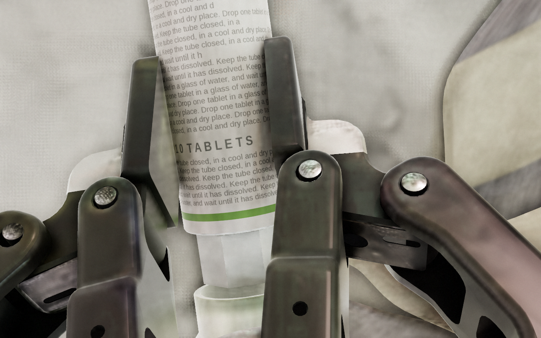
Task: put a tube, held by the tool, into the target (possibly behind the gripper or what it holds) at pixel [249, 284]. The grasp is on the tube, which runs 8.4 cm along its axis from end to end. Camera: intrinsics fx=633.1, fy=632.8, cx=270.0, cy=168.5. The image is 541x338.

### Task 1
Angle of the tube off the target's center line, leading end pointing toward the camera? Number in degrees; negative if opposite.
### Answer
-5
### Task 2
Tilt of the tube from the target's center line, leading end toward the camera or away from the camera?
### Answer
Away
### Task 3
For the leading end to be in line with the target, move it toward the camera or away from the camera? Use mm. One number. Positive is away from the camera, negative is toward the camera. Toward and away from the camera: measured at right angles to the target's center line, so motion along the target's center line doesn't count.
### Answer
-2
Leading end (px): (247,272)
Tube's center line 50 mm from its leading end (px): (219,78)
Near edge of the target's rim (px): (251,296)
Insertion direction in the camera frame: [0.14, 0.99, 0.05]
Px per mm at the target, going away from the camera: 0.9
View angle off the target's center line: 77°
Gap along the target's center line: 2 mm
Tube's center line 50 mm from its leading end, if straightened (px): (218,79)
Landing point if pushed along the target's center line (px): (249,282)
